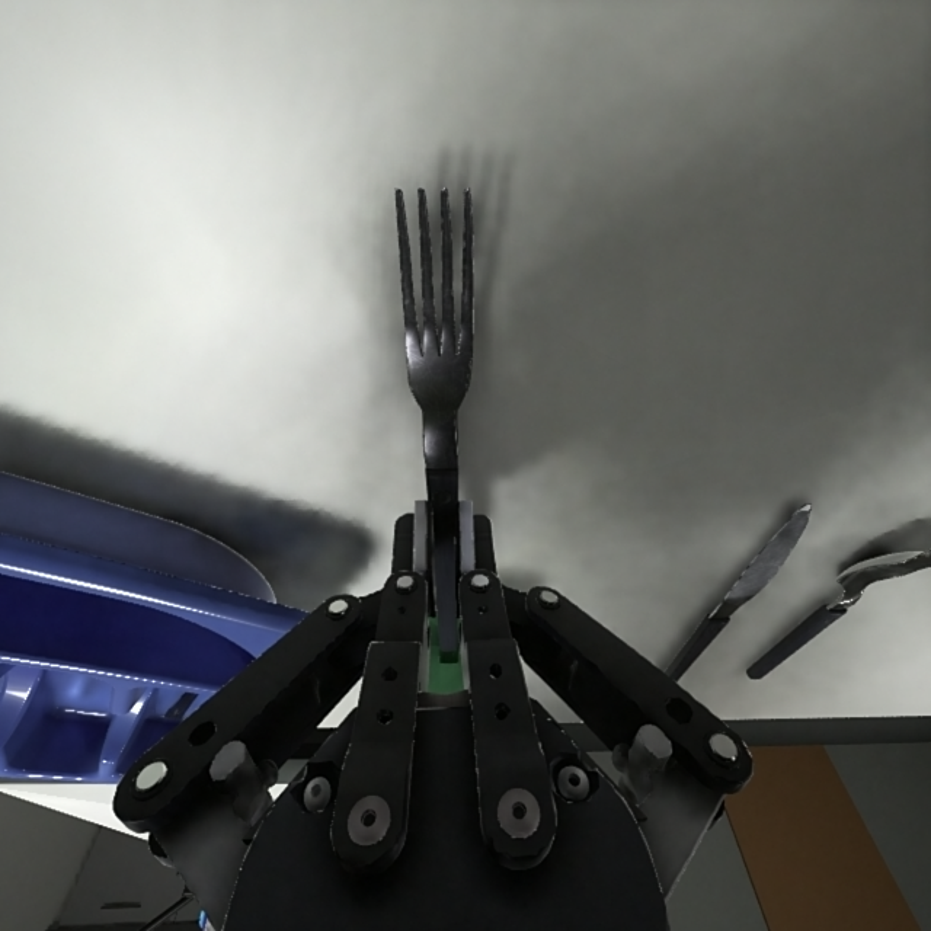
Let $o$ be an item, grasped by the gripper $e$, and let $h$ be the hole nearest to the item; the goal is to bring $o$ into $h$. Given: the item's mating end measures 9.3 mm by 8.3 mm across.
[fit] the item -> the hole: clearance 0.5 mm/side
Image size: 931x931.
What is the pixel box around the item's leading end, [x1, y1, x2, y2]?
[440, 639, 457, 652]

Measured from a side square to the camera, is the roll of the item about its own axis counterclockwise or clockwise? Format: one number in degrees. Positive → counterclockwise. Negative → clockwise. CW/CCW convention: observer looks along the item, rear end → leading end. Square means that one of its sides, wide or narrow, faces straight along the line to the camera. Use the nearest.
-3

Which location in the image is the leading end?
(448, 645)

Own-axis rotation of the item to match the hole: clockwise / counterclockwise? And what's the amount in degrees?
clockwise, 1 degree

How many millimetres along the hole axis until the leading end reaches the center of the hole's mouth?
1.9 mm

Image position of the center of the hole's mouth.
(448, 654)

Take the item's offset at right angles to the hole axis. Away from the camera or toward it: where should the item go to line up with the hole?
Toward it

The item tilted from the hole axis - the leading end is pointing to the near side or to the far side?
near side

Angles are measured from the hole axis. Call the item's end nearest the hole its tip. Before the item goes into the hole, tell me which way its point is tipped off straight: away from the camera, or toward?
Toward

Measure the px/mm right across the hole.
2.0

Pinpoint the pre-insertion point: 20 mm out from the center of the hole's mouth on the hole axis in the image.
(448, 636)

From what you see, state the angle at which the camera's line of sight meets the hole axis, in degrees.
23 degrees

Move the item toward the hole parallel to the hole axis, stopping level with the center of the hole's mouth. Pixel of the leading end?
(448, 647)

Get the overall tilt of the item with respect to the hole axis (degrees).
8 degrees
